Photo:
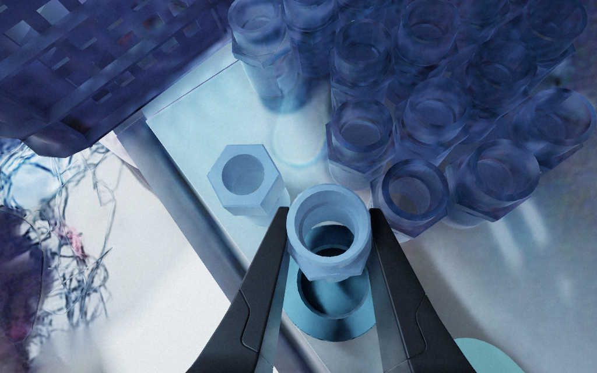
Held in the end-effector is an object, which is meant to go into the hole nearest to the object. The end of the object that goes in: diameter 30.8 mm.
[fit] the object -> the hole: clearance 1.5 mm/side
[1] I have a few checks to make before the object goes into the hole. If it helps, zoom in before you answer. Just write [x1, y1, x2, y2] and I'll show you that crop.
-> [210, 110, 430, 330]
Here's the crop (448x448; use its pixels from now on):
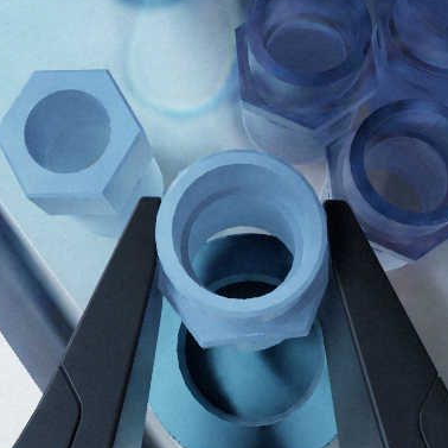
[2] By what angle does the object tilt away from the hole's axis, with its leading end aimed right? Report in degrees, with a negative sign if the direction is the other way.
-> -1
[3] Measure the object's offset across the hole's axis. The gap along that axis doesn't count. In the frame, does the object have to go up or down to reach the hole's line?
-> It has to go down in the frame.
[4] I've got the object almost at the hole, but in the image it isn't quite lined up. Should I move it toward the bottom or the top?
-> bottom
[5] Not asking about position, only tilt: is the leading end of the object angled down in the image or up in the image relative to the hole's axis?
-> Down
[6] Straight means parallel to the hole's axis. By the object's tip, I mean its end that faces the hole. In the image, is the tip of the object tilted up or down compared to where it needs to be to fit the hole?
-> down
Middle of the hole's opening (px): (250, 347)
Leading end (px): (244, 280)
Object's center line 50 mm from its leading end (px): (240, 236)
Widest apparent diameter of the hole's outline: 153 px
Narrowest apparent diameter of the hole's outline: 146 px
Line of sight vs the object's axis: 8°
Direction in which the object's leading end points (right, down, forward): [0.10, 0.30, 0.95]
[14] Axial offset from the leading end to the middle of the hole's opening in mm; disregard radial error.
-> Can't tell exactly from nearly end-on: about 0 to 13 mm. A side view would settle it.
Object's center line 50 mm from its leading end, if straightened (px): (236, 249)
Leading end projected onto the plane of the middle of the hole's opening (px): (245, 283)
